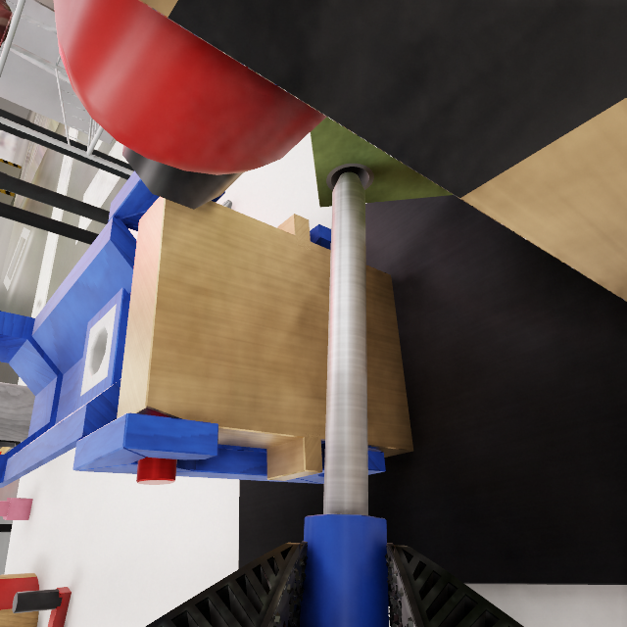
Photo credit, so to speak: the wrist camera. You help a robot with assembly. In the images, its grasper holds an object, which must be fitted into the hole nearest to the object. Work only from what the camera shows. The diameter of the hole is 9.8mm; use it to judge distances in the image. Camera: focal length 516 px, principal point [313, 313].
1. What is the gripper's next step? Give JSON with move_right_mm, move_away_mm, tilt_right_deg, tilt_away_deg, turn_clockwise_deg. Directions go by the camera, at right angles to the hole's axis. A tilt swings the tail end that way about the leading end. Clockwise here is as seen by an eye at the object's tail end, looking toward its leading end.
{"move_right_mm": 0.3, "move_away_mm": 3.9, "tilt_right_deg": 5, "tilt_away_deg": 4, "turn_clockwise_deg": 0}
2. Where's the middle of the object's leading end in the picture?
[348, 178]
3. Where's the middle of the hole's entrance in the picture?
[350, 179]
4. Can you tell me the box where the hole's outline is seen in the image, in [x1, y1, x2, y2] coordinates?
[331, 166, 369, 191]
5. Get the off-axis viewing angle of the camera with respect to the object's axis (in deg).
47
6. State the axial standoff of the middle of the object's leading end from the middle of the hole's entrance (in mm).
3
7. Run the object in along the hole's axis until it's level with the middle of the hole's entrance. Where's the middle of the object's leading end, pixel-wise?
[348, 169]
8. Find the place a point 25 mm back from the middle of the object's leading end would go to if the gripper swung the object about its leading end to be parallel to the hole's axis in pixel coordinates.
[357, 265]
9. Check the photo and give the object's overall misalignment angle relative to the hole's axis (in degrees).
6
